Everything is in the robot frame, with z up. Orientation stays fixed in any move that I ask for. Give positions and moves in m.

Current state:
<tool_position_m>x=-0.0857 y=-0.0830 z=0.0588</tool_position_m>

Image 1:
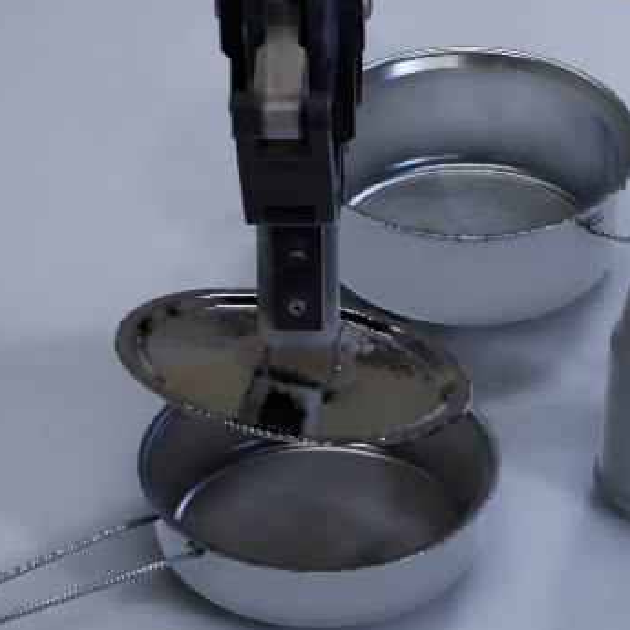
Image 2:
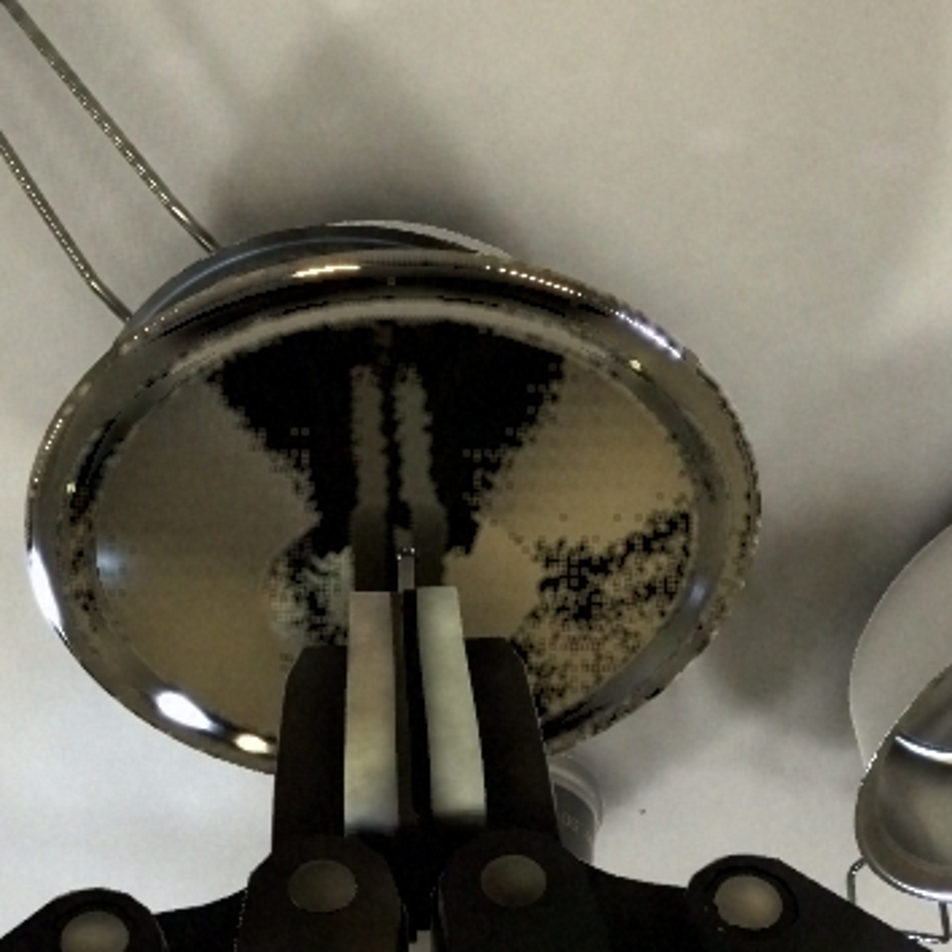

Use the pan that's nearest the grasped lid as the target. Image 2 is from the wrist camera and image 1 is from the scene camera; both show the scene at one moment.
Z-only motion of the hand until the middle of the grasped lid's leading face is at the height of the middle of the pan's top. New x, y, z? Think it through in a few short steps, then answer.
Now at x=-0.0857 y=-0.0830 z=0.0588
Move by x=0.0000 y=0.0000 z=-0.0218
x: -0.0857 + 0.0000 = -0.0857
y: -0.0830 + 0.0000 = -0.0830
z: 0.0588 - 0.0218 = 0.0370
Final answer: x=-0.0857 y=-0.0830 z=0.0370
